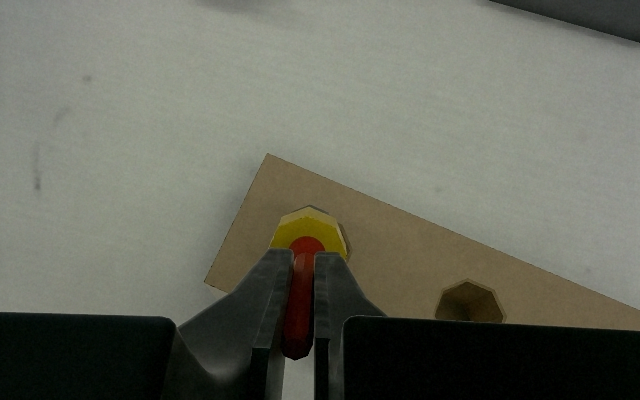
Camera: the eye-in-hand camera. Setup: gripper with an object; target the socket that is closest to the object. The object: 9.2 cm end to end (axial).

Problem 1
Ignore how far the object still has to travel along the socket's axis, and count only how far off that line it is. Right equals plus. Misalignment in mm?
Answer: -3.6 mm
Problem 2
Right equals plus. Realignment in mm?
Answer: 3.6 mm
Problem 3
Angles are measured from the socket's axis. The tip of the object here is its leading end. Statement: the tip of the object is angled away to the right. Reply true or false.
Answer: true
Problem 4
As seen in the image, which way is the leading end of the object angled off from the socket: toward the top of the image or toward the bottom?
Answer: top
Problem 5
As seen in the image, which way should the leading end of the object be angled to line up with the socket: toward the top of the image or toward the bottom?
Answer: bottom
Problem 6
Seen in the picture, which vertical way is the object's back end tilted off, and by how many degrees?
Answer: Down, 28°
